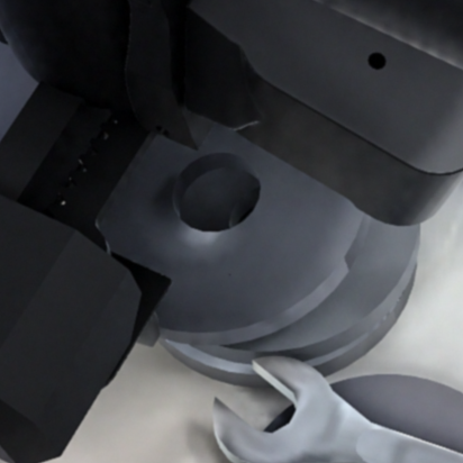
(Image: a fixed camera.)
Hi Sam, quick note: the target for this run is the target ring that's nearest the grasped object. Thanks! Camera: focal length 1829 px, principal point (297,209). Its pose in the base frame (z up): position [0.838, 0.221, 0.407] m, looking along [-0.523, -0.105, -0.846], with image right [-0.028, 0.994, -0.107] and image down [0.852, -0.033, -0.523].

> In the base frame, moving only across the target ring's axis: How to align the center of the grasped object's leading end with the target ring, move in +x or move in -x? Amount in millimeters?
-x, 4 mm
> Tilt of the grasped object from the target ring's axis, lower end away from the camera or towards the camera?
Away
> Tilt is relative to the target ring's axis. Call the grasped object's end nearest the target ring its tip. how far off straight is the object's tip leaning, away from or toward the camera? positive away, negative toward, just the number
+3°
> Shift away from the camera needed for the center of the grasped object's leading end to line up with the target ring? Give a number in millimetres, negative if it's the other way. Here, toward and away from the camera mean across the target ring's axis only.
2
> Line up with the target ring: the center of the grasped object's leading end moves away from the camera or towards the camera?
Away
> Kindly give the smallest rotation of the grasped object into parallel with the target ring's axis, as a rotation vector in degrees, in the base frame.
[-4, -4, 0]
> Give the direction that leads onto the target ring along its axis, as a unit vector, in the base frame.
[0.00, 0.00, -1.00]
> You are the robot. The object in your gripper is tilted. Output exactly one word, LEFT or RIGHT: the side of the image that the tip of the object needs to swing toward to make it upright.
LEFT
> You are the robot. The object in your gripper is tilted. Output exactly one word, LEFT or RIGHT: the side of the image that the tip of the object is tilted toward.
RIGHT
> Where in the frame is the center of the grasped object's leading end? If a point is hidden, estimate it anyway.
(223,206)
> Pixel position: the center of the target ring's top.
(271,220)
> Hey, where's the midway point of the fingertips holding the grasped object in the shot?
(219,194)
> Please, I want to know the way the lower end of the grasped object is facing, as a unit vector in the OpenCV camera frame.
[0.18, 0.46, 0.87]
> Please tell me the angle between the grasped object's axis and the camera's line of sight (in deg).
31°
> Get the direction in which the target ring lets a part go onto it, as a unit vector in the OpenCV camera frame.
[0.11, 0.52, 0.85]
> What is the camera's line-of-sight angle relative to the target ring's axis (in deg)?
32°
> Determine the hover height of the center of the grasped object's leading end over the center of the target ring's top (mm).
14 mm
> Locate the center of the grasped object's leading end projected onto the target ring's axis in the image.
(264,190)
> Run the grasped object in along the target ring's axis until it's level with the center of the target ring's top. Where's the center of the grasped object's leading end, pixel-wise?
(231,236)
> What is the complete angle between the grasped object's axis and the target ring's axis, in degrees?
6°
